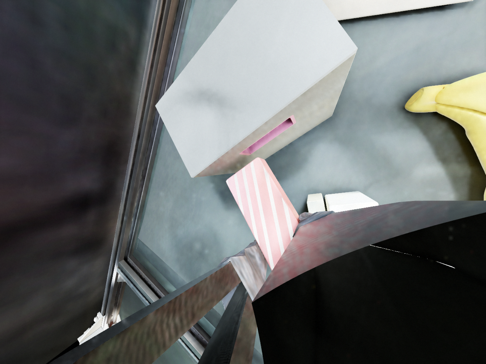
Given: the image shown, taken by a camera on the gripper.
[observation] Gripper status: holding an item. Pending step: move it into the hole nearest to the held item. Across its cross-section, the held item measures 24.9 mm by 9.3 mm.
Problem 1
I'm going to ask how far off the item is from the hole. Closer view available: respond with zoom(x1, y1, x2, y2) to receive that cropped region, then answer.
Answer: zoom(140, 80, 360, 300)
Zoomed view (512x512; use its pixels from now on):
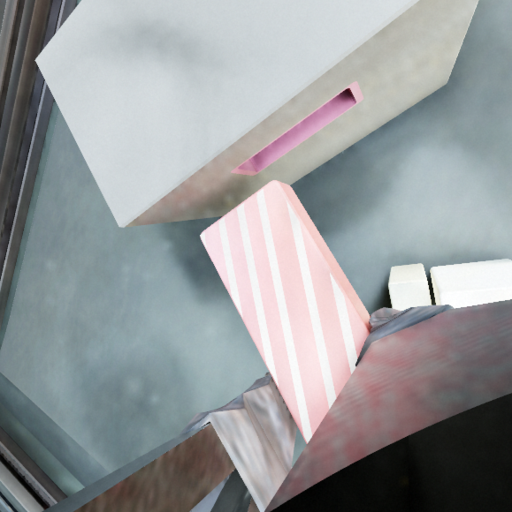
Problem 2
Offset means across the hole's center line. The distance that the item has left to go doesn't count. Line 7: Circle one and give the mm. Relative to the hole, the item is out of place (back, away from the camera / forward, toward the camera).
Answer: Back, away from the camera, 4.3 mm
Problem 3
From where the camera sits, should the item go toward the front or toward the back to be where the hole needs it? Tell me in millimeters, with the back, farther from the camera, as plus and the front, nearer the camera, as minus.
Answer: -4.3 mm
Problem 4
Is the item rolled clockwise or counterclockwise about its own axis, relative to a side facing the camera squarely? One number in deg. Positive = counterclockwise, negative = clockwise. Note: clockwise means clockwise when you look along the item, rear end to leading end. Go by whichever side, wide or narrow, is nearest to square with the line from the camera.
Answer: 21.1
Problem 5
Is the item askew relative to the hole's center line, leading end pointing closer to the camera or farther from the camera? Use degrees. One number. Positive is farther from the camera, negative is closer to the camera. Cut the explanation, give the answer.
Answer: 6.7
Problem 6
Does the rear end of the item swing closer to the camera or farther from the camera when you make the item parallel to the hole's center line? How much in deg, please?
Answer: farther, 6.7 degrees
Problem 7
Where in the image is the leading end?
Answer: (242, 208)
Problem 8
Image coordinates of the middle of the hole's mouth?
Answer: (296, 135)
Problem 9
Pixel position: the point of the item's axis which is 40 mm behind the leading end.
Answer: (325, 356)
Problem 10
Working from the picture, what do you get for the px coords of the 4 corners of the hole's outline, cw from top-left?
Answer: (236, 168), (349, 86), (357, 102), (257, 172)
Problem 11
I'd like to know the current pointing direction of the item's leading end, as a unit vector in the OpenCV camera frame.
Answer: [-0.47, -0.85, 0.23]
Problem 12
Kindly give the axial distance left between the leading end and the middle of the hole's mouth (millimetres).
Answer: 7.6 mm
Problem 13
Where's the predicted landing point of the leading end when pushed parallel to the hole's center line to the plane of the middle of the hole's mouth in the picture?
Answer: (228, 182)
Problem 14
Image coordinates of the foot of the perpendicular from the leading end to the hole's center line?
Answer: (313, 163)
